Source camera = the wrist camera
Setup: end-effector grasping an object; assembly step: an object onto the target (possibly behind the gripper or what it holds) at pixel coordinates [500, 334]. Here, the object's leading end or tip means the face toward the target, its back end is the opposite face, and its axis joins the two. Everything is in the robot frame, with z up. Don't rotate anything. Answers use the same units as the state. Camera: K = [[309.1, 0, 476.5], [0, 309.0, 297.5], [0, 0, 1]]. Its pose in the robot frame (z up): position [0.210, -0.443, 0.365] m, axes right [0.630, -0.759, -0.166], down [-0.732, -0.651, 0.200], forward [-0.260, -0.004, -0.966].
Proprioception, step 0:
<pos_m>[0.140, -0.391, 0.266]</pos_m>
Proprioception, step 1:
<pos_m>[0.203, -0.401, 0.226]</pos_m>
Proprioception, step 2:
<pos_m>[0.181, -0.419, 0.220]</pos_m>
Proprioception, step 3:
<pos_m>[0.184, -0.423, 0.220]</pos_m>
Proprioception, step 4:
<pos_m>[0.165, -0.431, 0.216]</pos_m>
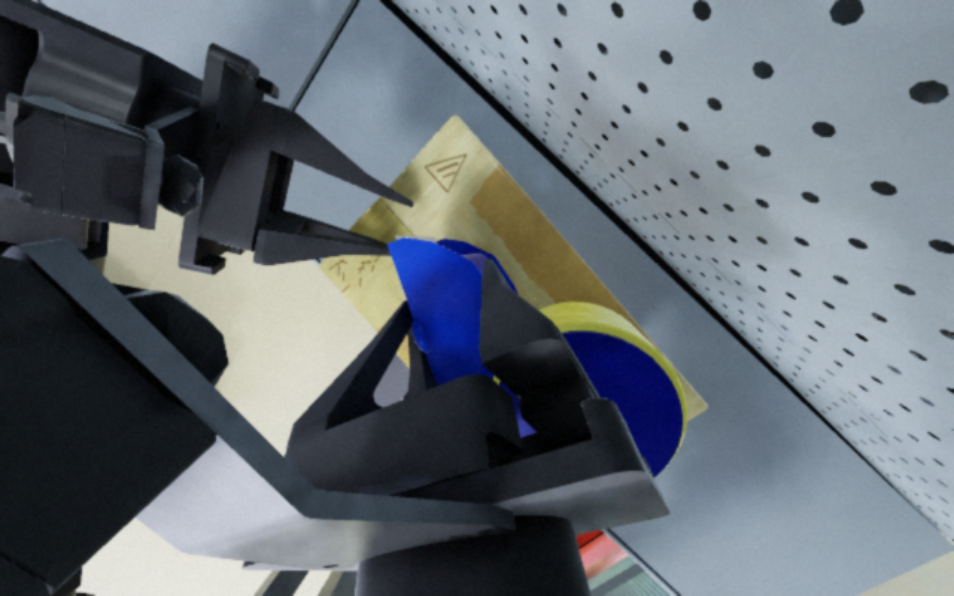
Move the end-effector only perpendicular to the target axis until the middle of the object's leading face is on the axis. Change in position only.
[0.000, 0.001, 0.000]
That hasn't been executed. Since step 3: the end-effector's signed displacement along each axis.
[-0.019, -0.008, -0.004]
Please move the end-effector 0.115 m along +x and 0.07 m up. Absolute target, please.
[0.280, -0.431, 0.286]
